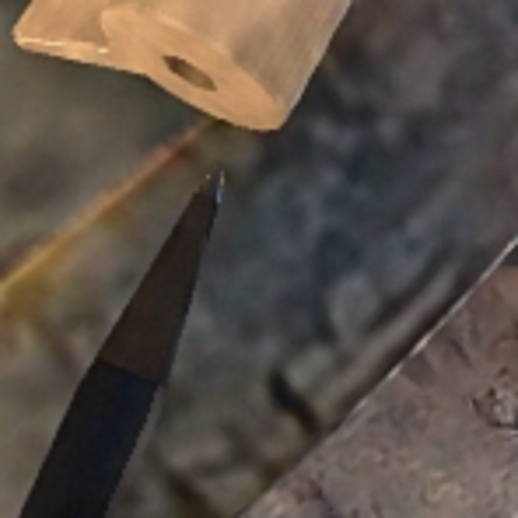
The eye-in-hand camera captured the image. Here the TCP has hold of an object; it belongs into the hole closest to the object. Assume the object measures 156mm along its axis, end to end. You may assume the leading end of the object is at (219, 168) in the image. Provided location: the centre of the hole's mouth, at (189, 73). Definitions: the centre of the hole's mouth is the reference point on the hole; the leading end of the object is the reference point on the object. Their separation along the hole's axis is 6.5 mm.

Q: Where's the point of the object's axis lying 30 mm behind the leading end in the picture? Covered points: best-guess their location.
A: (86, 474)

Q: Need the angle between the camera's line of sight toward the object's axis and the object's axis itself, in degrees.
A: 74.2 degrees

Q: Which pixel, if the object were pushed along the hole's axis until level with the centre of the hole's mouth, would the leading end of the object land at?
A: (253, 109)

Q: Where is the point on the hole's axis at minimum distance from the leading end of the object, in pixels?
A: (153, 130)

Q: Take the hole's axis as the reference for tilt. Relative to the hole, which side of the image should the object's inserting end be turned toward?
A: Right

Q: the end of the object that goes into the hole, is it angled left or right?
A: left

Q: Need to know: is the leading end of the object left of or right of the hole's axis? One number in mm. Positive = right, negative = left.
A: 6.9

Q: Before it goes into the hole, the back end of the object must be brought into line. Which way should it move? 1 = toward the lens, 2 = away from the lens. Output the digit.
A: 2

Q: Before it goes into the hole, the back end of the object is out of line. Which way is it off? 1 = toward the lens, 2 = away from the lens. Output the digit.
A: 1
